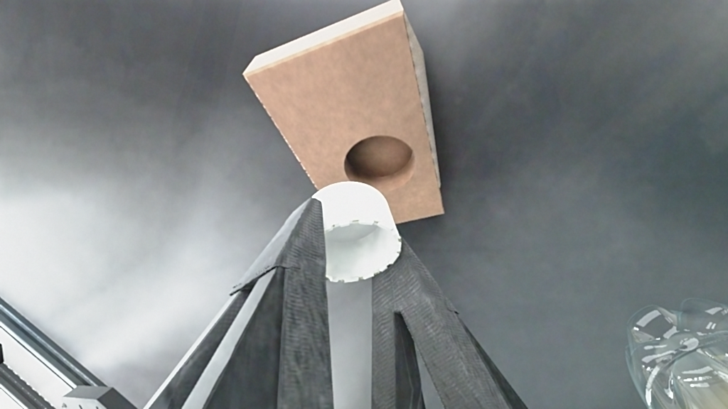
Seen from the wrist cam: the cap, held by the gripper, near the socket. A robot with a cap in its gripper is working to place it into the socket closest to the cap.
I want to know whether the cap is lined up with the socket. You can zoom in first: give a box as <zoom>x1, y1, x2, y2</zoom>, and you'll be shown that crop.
<zoom>210, 90, 420, 300</zoom>
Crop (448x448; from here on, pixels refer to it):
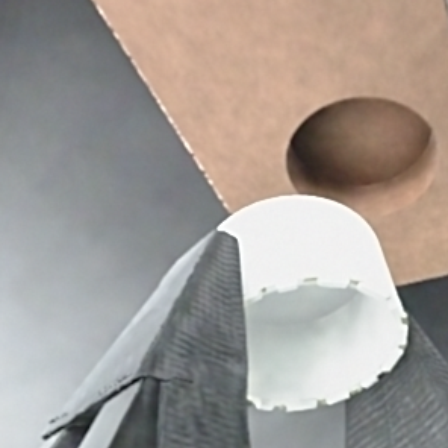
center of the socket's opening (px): (362, 163)
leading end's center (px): (289, 263)
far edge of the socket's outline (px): (359, 218)
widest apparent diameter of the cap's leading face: 179 px
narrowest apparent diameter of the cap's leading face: 126 px
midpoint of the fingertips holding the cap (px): (307, 277)
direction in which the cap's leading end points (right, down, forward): [-0.17, -0.68, 0.71]
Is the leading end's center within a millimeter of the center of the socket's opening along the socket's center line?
no
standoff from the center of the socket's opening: 29 mm
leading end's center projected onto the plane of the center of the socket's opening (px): (295, 154)
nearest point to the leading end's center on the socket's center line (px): (369, 272)
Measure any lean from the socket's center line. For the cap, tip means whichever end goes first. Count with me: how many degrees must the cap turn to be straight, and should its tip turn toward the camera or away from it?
3 degrees, toward the camera.
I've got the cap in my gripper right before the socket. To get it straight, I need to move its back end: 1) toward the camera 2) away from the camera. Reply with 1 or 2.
2
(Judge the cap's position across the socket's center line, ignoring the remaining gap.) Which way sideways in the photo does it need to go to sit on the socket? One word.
right
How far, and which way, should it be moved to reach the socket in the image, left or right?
13 mm right
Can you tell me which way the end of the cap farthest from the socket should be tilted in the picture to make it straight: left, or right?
Left
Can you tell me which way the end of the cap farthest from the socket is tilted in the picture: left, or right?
Right
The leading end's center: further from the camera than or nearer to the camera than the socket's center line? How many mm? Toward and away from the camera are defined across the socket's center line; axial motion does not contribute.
2 mm nearer
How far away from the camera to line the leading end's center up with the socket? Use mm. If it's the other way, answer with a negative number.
2
